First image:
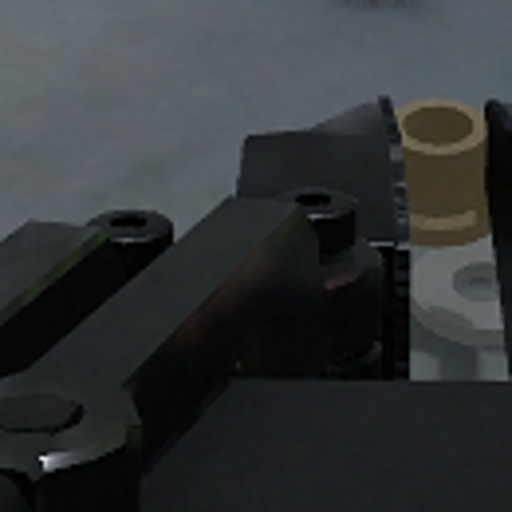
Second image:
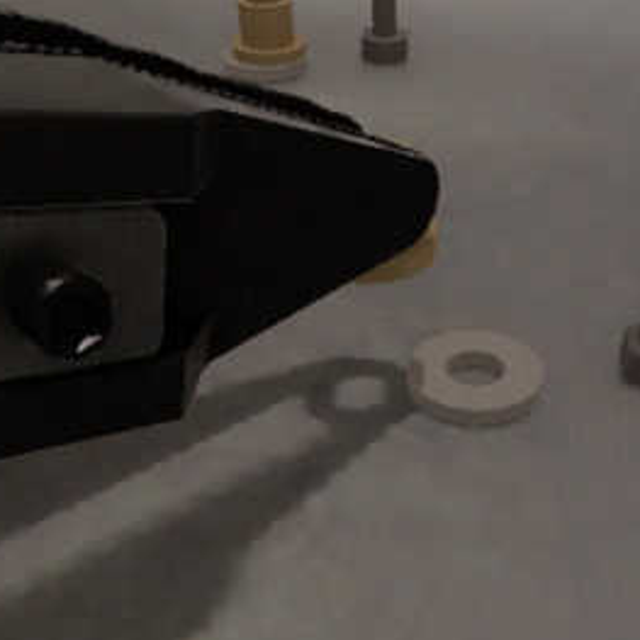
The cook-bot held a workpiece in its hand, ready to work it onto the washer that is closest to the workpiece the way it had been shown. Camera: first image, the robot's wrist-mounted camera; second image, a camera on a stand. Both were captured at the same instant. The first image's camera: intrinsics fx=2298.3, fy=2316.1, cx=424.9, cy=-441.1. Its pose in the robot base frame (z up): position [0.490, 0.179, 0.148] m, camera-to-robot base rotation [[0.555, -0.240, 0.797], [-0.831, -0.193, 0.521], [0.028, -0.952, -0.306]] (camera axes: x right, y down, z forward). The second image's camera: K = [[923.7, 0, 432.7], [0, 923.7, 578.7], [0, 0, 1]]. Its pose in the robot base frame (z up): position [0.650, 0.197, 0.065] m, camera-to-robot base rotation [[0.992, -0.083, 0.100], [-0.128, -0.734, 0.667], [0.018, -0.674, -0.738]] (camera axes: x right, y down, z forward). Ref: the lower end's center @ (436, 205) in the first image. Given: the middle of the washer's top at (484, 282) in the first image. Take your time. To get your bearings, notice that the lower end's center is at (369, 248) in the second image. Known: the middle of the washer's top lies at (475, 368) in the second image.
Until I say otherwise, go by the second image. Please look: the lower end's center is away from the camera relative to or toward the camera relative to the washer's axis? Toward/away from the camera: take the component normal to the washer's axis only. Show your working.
The second image: lower end at (369, 248), washer at (475, 368)
The first image: lower end at (436, 205), washer at (484, 282)
Let g be the gap along the axis, d the offset away from the second image's camera, and s the offset to the right in the second image
s ≈ -11.5 mm
In the second image it looks 11.2 mm out along the axis: 0.82 g + 0.57 d + 0.04 s = 11.2
In the first image it looks -5.1 mm across the axis (right is positive): -0.78 d + 0.62 s = -5.1
Solving: g = 16.0 mm, d = -2.6 mm
Answer: Toward
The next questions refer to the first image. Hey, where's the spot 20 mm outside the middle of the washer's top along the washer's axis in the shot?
(491, 114)
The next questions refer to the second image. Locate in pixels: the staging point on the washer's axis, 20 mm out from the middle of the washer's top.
(485, 198)
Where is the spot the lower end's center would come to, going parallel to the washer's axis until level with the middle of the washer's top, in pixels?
(374, 380)
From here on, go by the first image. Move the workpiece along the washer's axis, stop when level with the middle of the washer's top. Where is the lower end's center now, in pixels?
(431, 343)
